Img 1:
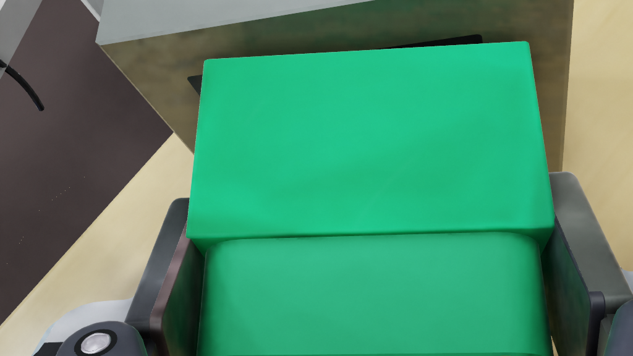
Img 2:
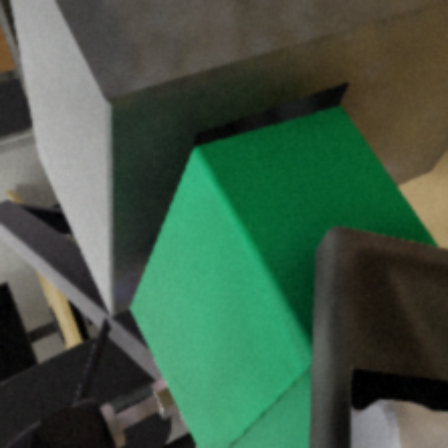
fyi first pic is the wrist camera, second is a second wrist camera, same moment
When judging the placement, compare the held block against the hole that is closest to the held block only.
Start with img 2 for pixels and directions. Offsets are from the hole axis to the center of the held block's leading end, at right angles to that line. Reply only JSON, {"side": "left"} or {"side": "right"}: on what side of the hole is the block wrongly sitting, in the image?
{"side": "left"}

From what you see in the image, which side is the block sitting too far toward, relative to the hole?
The left

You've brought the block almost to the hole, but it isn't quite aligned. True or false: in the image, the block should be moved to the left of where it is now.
False

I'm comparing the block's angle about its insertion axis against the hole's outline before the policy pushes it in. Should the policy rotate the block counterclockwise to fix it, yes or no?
Yes.

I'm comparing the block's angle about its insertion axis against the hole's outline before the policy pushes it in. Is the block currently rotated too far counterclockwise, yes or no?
No.

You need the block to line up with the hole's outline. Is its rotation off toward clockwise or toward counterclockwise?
It's off toward clockwise.

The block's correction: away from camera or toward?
Away from the camera.

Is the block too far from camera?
No

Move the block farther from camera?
Yes
